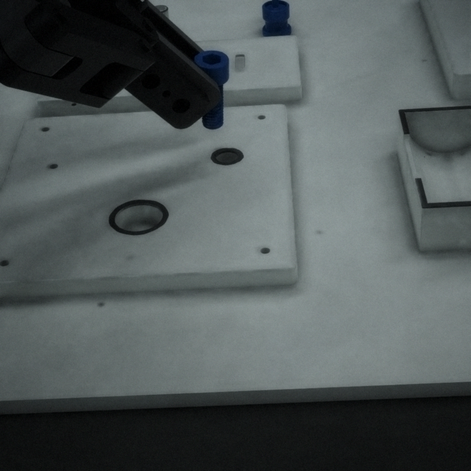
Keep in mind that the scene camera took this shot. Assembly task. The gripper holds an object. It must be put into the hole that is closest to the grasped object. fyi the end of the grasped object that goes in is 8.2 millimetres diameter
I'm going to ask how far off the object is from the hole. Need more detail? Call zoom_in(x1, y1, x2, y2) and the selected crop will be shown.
zoom_in(130, 40, 280, 190)
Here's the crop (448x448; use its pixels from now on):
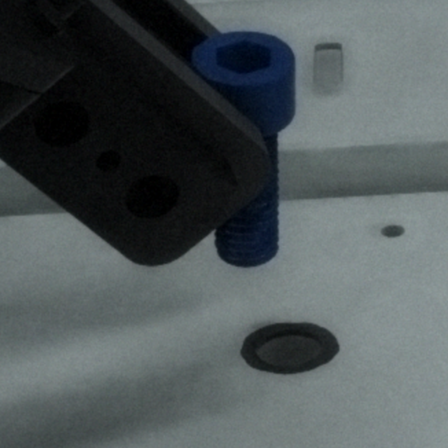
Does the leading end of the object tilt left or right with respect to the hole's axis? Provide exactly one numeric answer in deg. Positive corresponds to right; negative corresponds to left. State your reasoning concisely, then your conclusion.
Leading end at x=246, y=249
20 mm back along its center line: x=244, y=115
If it were straight, that would be at x=233, y=109
The difference has a component of 10.1 px right
At about 8.09 px/mm, that's 10.1 / 8.09 = 1.2 mm
Its upper end leans asin(1.2 / 20) = 3° that way, so its leading end points left
Answer: -3
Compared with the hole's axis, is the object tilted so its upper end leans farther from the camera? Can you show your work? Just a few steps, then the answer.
If it were straight, the object would be seen about 60° from end-on
It's seen about 55° from end-on
Its upper end leans 60 - 55 = 5° closer to the camera, so its leading end points farther from the camera
Answer: no
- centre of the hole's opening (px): x=289, y=347
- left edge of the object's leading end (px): x=214, y=250
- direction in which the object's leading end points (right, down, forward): [0.00, 0.75, 0.66]
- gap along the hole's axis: 15.3 mm
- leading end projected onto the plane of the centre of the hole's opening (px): x=256, y=350
